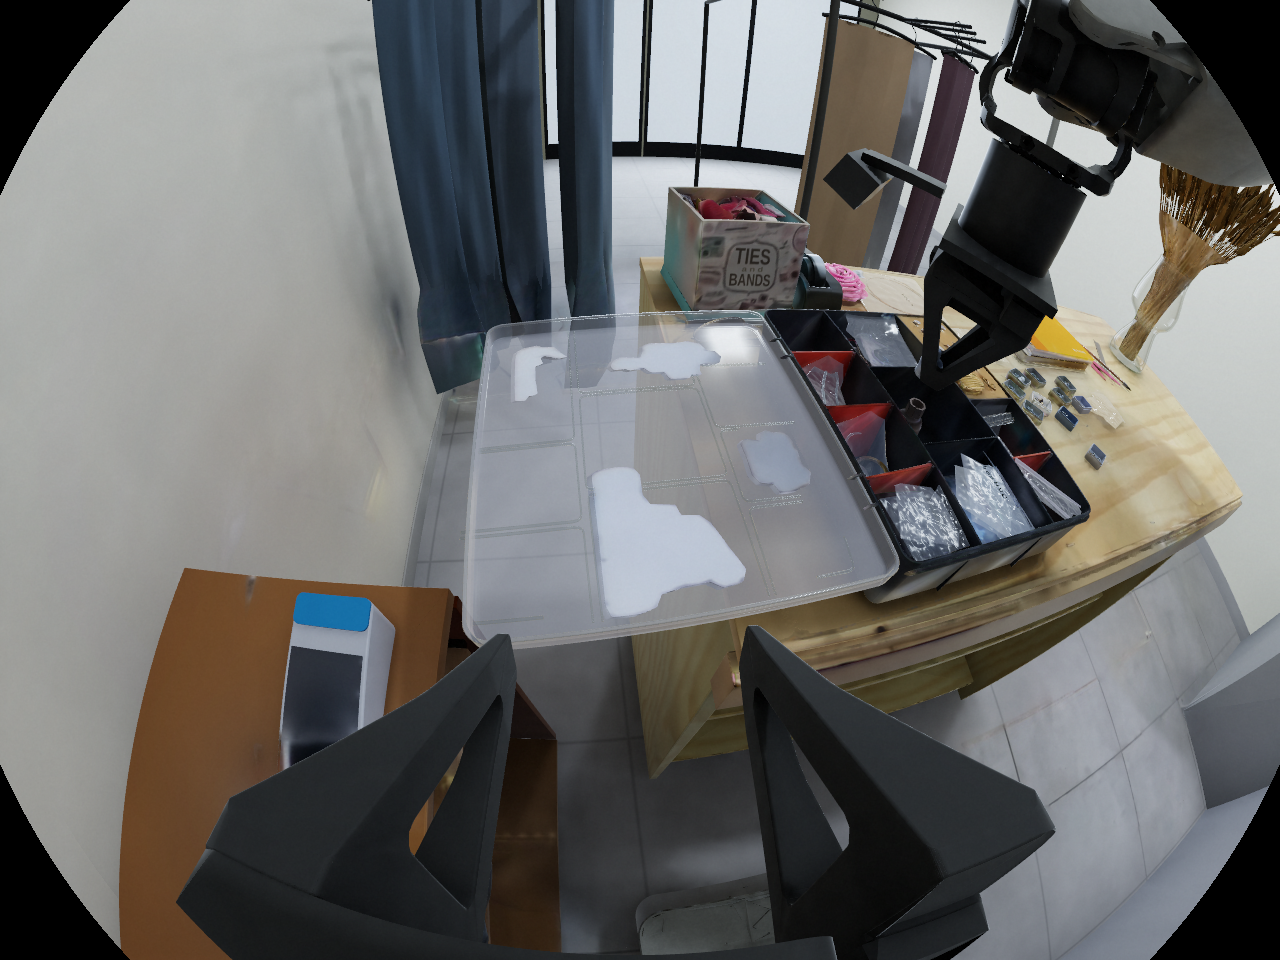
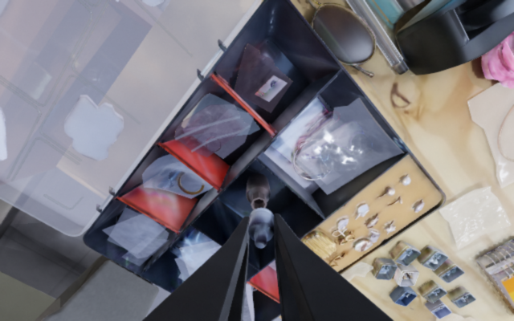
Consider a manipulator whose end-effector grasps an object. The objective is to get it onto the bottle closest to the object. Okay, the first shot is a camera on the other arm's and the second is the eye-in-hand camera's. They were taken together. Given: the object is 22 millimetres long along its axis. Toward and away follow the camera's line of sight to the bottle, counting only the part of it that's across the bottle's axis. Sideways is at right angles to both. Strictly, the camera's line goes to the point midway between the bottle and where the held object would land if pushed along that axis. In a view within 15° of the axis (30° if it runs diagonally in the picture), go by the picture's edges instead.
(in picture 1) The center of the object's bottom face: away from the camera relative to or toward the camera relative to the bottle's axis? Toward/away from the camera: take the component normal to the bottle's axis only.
Away
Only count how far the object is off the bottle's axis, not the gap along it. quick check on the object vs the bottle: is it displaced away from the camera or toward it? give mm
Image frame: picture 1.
away from the camera, 1.4 mm
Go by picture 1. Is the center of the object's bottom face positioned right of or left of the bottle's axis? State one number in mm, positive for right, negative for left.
-4.0
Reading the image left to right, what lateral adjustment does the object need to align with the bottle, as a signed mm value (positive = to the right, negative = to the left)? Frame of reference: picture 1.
+4.0 mm
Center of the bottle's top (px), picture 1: (917, 403)
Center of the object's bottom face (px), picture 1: (925, 375)
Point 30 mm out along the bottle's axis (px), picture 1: (935, 369)
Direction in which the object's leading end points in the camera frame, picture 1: [0.02, 0.60, 0.80]
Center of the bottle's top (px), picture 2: (258, 204)
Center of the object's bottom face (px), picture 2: (261, 218)
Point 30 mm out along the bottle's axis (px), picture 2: (259, 232)
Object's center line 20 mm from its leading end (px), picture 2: (261, 242)
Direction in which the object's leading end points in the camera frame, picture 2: [0.05, -0.31, 0.95]
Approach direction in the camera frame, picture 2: [-0.01, -0.32, 0.95]
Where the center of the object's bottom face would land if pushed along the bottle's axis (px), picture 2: (260, 200)
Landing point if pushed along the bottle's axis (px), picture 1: (913, 400)
